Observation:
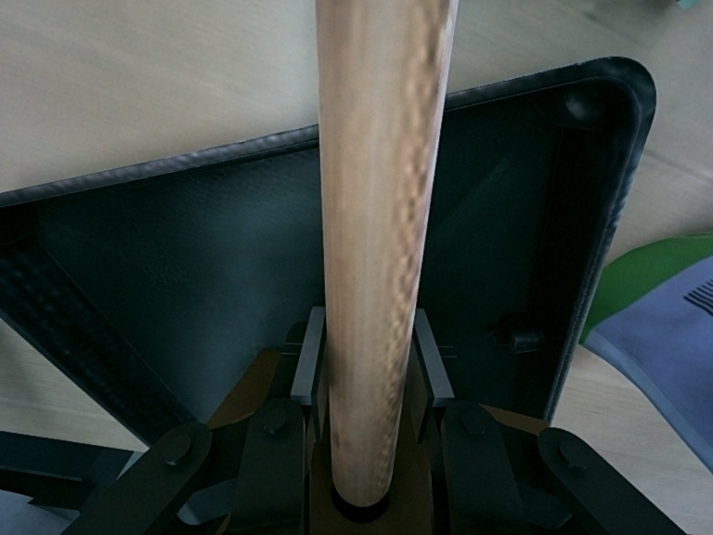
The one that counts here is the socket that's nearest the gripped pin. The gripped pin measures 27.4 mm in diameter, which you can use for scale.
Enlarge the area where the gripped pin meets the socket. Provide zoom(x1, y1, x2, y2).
zoom(230, 280, 480, 530)
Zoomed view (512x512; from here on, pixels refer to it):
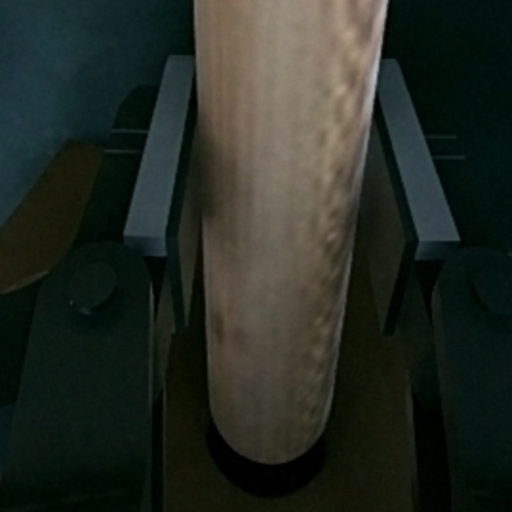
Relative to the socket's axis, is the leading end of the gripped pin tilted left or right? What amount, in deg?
1 degree right
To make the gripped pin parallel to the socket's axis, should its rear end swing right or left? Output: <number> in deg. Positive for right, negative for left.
1
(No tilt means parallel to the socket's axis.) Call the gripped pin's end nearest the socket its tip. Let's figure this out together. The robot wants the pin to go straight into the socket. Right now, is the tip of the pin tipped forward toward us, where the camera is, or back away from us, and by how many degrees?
Forward toward us, 5 degrees.
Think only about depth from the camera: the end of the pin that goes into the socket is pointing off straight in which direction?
Toward the camera
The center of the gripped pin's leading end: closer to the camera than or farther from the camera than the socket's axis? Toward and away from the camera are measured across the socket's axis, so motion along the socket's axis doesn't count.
Farther
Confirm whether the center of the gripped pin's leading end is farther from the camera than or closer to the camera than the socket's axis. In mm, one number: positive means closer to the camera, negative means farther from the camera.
-2.9
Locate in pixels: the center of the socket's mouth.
(268, 410)
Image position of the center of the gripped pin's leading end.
(269, 391)
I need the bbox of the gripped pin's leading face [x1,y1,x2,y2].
[209, 330, 330, 466]
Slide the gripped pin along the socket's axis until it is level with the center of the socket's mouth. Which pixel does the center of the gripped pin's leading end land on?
(269, 395)
